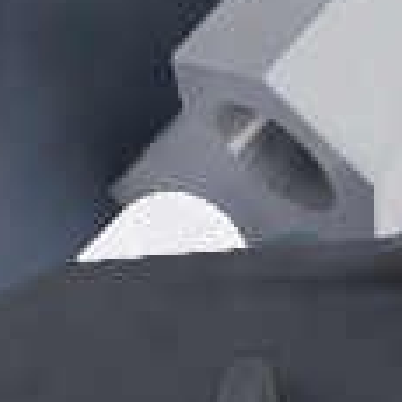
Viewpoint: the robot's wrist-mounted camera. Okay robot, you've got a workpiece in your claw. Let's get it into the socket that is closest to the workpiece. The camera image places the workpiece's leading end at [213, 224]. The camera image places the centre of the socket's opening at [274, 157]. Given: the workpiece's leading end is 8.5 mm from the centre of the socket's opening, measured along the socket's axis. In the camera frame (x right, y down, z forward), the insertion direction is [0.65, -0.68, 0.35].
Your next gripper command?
Swing the workpiece's tail end 14.9° further from the camera, pivoting on its leading end. Move the workpiece 1.1 mm further from the camera. Then push it straight in.

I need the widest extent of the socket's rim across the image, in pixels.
153 px

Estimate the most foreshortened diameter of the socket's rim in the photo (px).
55 px

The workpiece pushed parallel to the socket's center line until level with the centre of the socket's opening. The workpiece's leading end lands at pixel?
[276, 153]

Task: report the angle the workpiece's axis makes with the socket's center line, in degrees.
14.9°
